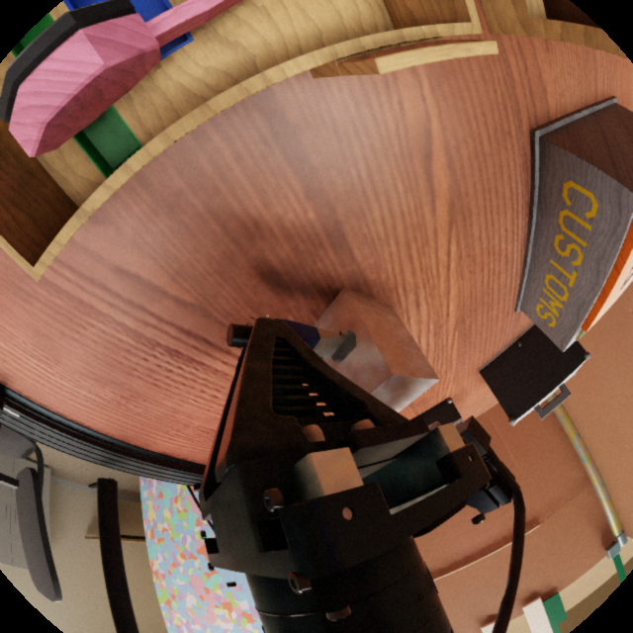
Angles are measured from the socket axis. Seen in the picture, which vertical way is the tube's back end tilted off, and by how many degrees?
Down, 5°

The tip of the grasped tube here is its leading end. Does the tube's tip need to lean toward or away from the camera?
It needs to lean away from the camera.
